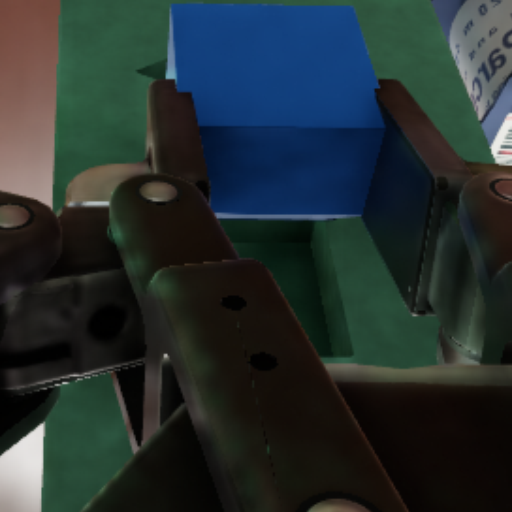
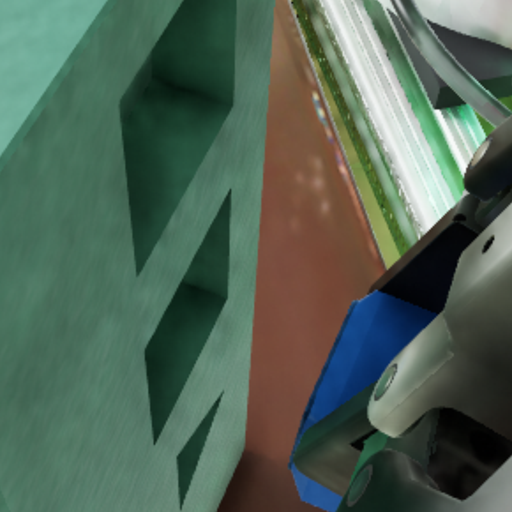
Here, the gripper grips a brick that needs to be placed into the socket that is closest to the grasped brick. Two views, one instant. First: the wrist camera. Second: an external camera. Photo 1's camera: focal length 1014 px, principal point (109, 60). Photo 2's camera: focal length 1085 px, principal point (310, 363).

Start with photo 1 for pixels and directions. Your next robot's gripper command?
Swing the brick's tail end 3° closer to the camera, pivoting on its leading end. Move the brick 3.8 mm closer to the camera. Then slide it straight in.

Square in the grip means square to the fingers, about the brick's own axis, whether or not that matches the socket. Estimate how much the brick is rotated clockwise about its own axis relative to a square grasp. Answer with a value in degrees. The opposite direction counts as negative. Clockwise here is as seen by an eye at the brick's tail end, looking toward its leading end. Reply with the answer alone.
1
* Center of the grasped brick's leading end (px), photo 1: (258, 166)
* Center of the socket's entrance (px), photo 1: (239, 273)
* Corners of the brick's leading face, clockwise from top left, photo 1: (176, 113), (323, 115), (349, 225), (184, 223)
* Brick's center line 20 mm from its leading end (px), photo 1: (270, 78)
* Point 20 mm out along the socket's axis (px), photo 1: (249, 204)
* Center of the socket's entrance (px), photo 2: (191, 321)
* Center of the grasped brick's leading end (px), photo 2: (319, 384)
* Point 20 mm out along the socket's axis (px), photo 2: (291, 358)
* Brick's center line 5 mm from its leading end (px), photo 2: (344, 395)
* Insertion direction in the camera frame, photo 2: [-0.93, -0.34, 0.10]
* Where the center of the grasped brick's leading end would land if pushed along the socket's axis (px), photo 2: (188, 336)
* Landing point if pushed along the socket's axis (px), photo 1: (244, 257)
